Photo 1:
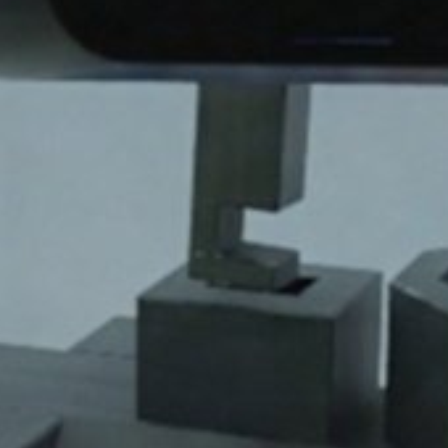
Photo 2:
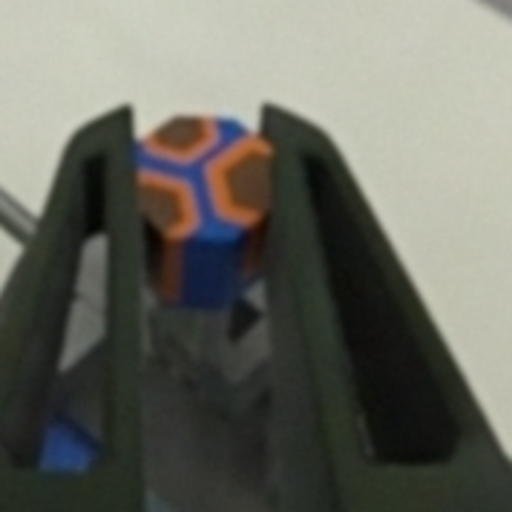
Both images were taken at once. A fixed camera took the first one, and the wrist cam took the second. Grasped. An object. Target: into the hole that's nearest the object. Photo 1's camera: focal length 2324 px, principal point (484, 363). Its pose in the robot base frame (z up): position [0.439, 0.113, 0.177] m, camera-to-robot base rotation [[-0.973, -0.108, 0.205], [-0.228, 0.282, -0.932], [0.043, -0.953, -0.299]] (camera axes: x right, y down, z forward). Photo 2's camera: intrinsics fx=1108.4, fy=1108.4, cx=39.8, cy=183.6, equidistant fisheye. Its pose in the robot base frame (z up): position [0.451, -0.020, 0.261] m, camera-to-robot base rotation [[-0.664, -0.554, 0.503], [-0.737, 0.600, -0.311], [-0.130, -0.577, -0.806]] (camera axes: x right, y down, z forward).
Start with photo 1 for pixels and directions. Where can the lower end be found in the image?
(242, 278)
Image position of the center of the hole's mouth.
(262, 282)
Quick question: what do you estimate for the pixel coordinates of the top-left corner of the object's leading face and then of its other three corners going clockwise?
(184, 278), (214, 263), (299, 278), (272, 294)
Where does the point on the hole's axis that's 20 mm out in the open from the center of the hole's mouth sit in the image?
(266, 59)
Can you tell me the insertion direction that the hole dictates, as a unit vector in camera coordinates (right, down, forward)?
[-0.04, 0.95, 0.30]
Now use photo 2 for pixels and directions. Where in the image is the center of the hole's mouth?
(228, 311)
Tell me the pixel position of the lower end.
(190, 347)
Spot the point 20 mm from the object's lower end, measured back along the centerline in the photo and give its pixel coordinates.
(195, 276)
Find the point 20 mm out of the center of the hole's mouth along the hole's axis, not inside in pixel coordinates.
(230, 236)
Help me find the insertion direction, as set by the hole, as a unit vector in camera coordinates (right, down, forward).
[0.13, 0.58, 0.81]
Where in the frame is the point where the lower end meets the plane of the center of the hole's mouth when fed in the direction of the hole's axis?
(191, 356)
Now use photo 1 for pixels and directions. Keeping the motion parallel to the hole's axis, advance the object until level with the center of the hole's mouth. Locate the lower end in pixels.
(242, 309)
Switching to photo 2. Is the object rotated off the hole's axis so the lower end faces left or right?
left
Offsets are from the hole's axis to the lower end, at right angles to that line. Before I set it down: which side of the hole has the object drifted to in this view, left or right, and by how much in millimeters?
Left, 5 millimeters
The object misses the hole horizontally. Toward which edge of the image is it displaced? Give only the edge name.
left
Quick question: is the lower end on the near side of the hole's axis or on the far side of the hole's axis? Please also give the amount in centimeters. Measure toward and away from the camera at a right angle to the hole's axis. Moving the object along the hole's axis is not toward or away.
0.7 cm to the near side
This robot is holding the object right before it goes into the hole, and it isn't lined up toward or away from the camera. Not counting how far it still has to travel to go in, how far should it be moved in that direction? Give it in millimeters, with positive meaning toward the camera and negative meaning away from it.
-7 mm
